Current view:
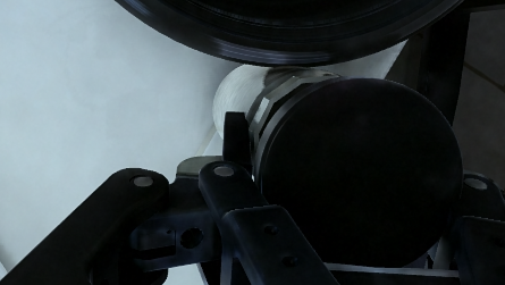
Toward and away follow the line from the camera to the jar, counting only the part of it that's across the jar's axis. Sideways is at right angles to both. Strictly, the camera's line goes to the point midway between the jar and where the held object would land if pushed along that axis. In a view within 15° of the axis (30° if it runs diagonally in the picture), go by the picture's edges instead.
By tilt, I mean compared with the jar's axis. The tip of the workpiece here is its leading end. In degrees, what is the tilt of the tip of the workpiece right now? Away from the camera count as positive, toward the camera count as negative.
+5°
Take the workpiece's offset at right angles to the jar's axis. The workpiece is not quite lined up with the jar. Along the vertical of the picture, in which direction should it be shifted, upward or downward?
Upward
